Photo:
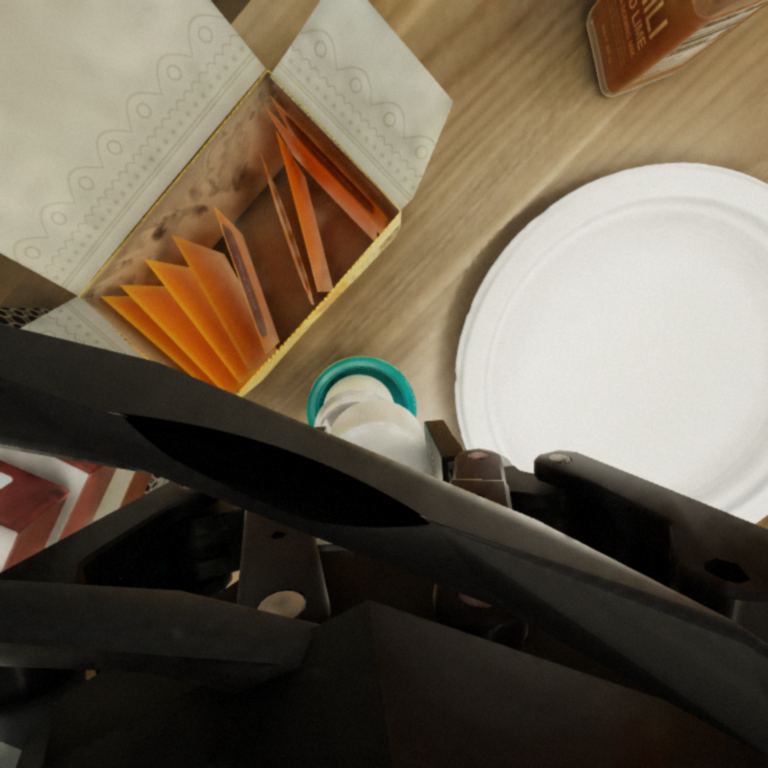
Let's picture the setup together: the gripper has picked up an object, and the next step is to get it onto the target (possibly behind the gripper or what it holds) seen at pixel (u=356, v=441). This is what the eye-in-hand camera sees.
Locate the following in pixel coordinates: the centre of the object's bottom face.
(376, 444)
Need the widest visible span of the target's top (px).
83
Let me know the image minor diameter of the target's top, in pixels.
79
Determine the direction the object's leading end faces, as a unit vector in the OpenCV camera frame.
[-0.04, -0.32, 0.95]
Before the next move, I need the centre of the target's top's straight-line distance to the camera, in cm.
16.5 cm
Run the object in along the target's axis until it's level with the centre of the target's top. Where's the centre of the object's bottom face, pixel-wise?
(376, 435)
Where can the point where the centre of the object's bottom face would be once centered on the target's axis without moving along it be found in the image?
(355, 450)
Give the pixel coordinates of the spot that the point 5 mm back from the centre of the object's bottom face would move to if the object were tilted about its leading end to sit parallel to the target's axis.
(376, 449)
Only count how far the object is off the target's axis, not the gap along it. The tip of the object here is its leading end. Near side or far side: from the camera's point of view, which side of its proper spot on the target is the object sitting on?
Near side
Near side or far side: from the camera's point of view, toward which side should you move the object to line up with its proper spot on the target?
Far side
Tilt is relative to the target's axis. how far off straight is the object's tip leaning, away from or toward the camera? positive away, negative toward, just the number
-7°
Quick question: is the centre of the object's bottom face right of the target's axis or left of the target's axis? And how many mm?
7.0 mm right
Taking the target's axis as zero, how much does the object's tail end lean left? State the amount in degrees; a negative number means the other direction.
-1
